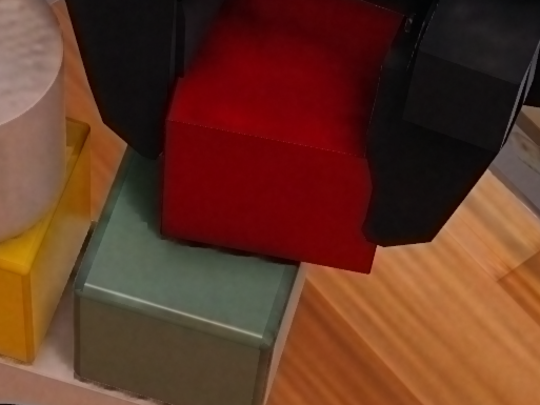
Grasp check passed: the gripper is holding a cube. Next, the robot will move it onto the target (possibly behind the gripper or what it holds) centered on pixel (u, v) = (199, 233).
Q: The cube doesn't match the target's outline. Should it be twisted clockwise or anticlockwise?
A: clockwise
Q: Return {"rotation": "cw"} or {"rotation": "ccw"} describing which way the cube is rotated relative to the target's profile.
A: {"rotation": "ccw"}
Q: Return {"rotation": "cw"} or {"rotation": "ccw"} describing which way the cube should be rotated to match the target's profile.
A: {"rotation": "cw"}
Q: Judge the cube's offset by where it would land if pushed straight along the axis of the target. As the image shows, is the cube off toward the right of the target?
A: Yes
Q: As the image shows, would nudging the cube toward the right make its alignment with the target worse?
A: Yes
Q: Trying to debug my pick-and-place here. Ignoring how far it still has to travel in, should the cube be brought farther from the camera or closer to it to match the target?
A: Closer
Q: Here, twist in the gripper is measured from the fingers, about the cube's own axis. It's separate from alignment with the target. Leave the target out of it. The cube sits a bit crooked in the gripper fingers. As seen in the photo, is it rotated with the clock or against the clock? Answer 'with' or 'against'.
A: against
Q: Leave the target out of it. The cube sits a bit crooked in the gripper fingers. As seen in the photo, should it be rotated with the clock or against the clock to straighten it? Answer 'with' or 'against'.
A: with
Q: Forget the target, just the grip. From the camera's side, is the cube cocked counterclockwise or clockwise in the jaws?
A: counterclockwise
